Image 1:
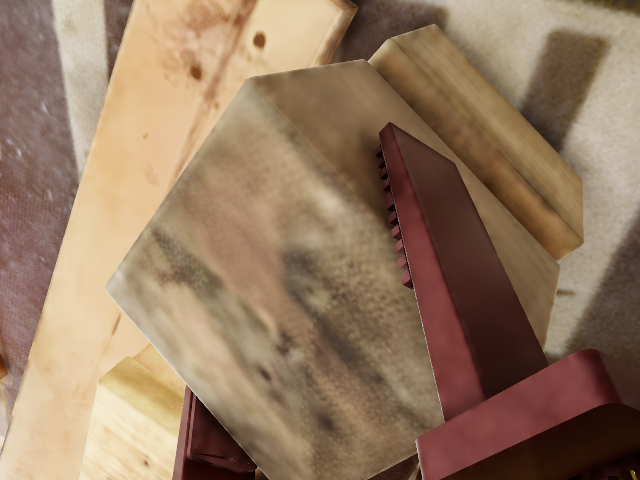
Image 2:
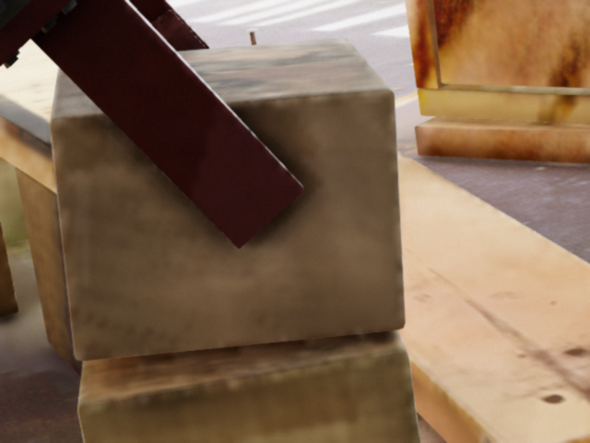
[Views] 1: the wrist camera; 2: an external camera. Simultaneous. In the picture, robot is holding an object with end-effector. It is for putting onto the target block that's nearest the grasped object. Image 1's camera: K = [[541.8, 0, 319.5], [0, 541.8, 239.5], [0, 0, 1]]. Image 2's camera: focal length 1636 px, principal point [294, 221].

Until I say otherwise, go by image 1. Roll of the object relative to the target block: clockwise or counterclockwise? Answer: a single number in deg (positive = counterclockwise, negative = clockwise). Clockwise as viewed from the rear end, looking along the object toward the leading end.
1

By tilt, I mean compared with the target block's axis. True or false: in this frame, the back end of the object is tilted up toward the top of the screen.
True

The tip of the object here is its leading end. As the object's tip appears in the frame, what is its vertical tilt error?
Tip tilted down

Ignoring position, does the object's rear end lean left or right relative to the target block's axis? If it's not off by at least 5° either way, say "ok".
ok

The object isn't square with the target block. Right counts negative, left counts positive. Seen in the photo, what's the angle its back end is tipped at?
3°

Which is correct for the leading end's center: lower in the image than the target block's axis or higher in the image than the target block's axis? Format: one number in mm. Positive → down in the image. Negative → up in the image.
4.8

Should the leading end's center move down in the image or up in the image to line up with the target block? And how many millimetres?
4.8 mm up
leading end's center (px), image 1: [373, 240]
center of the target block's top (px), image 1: [391, 223]
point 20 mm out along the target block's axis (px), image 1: [373, 247]
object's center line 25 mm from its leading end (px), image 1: [343, 268]
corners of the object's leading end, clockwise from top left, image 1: [364, 56], [563, 267], [381, 388], [230, 220]
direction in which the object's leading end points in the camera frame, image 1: [0.45, -0.34, 0.83]
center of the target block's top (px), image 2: [234, 323]
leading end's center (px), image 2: [230, 297]
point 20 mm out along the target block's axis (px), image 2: [223, 255]
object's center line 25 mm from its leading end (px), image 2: [224, 212]
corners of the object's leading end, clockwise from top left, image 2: [80, 269], [359, 242], [406, 331], [75, 364]
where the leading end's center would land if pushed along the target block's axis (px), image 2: [233, 315]
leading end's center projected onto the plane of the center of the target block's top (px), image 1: [378, 234]

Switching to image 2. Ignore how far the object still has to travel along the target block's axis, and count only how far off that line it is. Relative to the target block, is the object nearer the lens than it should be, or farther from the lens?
Farther

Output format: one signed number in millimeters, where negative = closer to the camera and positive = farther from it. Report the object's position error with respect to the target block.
6.5
